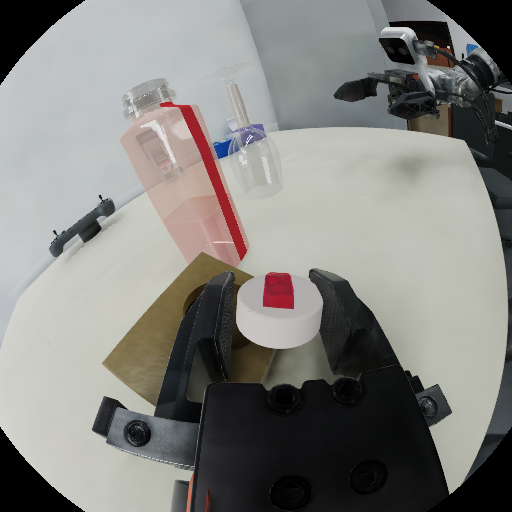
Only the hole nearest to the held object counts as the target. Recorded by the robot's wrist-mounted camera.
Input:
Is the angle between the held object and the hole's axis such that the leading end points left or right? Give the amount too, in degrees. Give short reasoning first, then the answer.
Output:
Leading end at (278, 317)
10 mm back along its center line: (280, 300)
If it were straight, that would be at (285, 306)
The difference has a component of 6.5 px left
At about 2.23 px/mm, that's 6.5 / 2.23 = 2.9 mm
Its tail end leans asin(2.9 / 10) = 17° that way, so its leading end points right
Final answer: Right, 17°

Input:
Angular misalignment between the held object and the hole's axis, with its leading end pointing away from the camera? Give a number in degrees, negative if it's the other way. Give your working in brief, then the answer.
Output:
Leading end at (278, 317)
10 mm back along its center line: (280, 300)
If it were straight, that would be at (285, 306)
The difference has a component of 4.7 px farther from the camera
At about 1.77 px/mm, that's 4.7 / 1.77 = 2.7 mm
Its tail end leans asin(2.7 / 10) = 16° that way, so its leading end points closer to the camera
Final answer: -16

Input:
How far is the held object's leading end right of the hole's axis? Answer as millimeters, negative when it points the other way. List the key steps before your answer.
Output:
Leading end at (278, 317), hole at (223, 312)
Gap along the axis ≈ 10.0 mm
Pushed straight in, it lands at (273, 327)
Its miss has a component of 51.5 px right
Scale that way ≈ 1.98 px/mm
Offset = 51.5 / 1.98 = 26.0 mm
Final answer: 26.0
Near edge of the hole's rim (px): (206, 347)
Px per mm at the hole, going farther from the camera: 1.7
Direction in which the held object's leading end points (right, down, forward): [0.00, 0.92, 0.39]
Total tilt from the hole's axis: 23°
